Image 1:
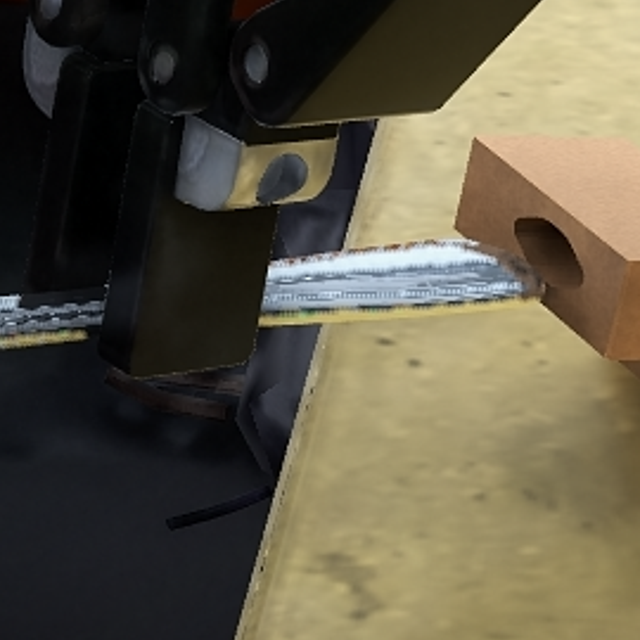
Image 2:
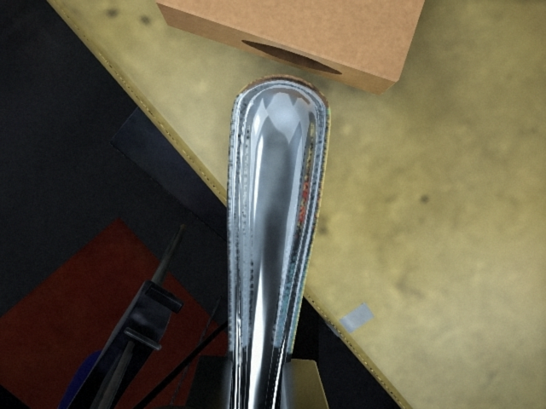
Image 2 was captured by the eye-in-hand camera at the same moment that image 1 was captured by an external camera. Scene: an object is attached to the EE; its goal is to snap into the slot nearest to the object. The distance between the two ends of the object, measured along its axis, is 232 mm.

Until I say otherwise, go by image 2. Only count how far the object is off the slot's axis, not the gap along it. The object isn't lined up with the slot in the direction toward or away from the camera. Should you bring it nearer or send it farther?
Nearer
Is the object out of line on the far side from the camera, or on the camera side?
On the far side from the camera, 2.7 mm.
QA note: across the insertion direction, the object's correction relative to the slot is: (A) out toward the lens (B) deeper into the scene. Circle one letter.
A
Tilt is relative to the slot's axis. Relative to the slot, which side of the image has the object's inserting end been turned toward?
Left
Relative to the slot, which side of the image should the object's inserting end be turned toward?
Right
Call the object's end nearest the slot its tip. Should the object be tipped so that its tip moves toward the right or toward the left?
Its tip should move toward the right.
